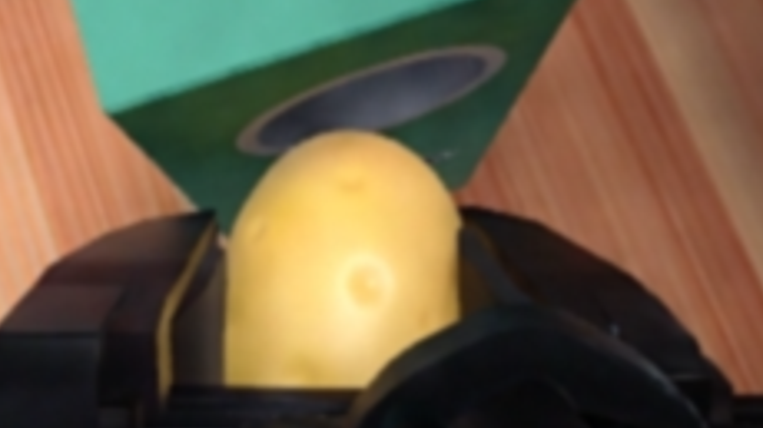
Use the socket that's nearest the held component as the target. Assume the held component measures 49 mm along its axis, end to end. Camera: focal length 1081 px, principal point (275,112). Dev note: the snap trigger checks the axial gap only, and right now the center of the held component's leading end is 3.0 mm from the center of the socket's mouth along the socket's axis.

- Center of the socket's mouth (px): (371,104)
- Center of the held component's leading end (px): (355,133)
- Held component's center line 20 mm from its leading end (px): (346,285)
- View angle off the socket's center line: 77.1°
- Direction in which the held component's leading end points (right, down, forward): [0.08, -0.97, 0.24]
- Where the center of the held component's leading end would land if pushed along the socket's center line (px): (348,112)
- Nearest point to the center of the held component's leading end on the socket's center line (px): (378,124)
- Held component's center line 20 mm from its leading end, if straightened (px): (405,278)
